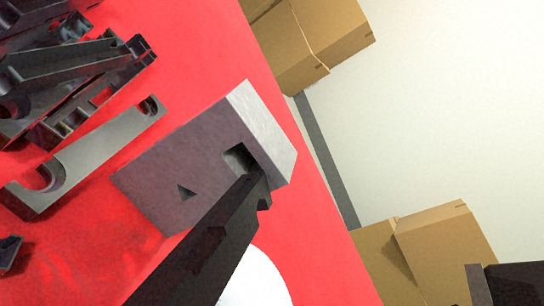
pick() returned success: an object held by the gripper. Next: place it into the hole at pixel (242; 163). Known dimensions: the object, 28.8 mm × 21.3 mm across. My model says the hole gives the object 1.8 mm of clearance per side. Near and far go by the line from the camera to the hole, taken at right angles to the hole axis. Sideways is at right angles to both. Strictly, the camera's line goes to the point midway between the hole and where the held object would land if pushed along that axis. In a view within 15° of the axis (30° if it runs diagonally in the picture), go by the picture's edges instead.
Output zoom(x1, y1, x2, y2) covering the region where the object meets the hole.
zoom(150, 86, 370, 306)
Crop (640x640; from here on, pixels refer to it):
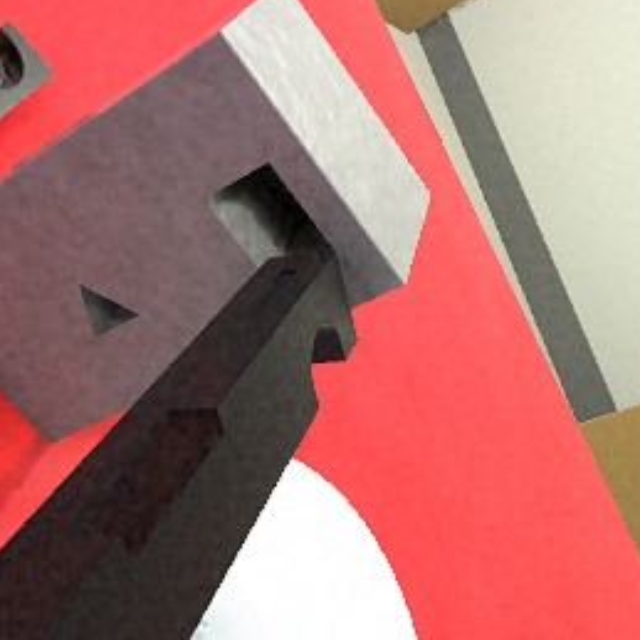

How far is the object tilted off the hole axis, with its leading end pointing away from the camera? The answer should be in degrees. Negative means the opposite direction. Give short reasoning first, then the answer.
Leading end at [313, 298]
50 mm back along its center line: [245, 393]
If it were straight, that would be at [261, 418]
The difference has a component of 13.0 px closer to the camera
At about 2.95 px/mm, that's 13.0 / 2.95 = 4.4 mm
Its rear end leans asin(4.4 / 50) = 5° that way, so its leading end points farther from the camera
Answer: 5

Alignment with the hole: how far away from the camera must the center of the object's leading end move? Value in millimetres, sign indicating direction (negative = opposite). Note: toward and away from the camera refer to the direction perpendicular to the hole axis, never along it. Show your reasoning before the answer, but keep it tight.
Leading end at [313, 298], hole at [268, 224]
Gap along the axis ≈ 4.8 mm
Pushed straight in, it lands at [317, 289]
Its miss has a component of 35.4 px farther from the camera
Scale that way ≈ 2.73 px/mm
Offset = 35.4 / 2.73 = 13.0 mm
Answer: -13.0

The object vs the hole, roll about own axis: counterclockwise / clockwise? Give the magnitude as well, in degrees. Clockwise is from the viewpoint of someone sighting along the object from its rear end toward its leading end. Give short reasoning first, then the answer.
Across its leading end, its midline runs from [301, 254] to [325, 342]
Matched to the hole, that would run from [287, 258] to [339, 338]
So it's rolled about 19° clockwise
Answer: 19° clockwise

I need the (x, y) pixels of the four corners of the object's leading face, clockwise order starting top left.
[268, 257], [335, 250], [358, 339], [292, 344]

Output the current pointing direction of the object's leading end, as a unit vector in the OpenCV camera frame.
[0.28, -0.34, 0.90]

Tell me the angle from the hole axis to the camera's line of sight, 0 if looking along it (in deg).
36
